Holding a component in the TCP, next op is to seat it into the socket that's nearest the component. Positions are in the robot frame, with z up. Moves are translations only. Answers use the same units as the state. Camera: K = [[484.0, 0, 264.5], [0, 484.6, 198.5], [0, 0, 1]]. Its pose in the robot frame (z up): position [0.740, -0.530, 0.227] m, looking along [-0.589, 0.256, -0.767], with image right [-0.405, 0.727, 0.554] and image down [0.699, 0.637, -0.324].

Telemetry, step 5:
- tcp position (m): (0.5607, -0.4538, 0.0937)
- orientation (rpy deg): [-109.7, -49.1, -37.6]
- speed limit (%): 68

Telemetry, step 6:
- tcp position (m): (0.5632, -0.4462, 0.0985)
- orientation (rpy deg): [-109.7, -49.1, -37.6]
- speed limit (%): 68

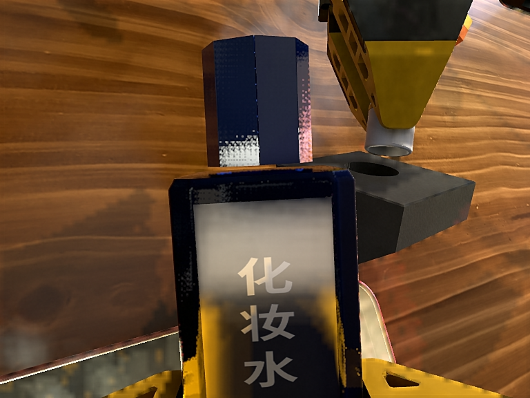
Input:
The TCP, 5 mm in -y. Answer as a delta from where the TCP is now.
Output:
(0.0000, -0.0050, 0.0000)
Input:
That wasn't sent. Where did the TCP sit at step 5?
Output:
(0.5607, -0.4538, 0.0937)
